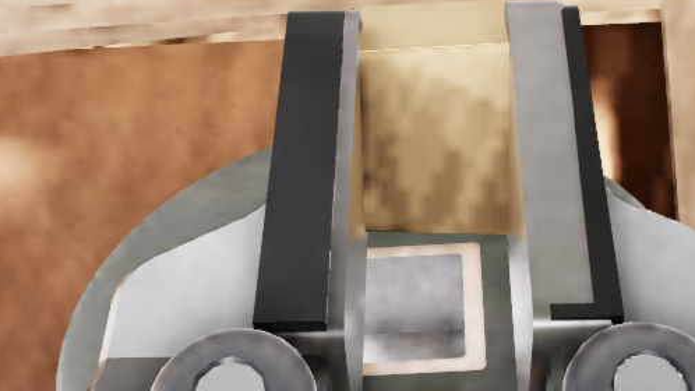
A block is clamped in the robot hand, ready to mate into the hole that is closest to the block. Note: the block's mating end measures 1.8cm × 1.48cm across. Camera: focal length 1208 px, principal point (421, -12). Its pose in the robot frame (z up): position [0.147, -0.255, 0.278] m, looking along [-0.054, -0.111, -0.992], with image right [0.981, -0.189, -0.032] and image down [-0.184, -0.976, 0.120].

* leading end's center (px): (437, 201)
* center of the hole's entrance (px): (377, 307)
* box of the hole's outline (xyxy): [284, 253, 465, 367]
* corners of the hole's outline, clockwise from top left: (298, 262), (462, 253), (465, 357), (284, 367)
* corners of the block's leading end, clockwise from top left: (357, 168), (517, 171), (526, 237), (347, 233)
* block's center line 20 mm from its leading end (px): (441, 20)
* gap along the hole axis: 14 mm
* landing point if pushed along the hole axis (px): (446, 300)
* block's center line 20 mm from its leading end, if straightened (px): (422, 40)
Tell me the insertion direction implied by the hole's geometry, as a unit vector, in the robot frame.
[-0.11, -0.91, -0.39]
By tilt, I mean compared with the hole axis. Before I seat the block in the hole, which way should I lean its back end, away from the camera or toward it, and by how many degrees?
Toward the camera, by 12 degrees.
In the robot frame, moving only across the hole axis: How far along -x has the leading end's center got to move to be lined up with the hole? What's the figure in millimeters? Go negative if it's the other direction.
8
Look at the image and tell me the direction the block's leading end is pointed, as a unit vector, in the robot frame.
[-0.20, -0.96, -0.17]
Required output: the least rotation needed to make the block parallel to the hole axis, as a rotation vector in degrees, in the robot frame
[12, -4, 5]
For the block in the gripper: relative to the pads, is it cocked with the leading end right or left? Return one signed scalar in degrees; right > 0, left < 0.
-2
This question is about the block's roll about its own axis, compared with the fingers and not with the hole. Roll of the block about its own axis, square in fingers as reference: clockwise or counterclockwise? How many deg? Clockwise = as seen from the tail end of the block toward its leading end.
clockwise, 1°
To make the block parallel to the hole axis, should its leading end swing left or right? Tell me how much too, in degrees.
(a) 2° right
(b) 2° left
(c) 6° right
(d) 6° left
c
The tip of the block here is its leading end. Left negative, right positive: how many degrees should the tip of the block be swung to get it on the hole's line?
6°
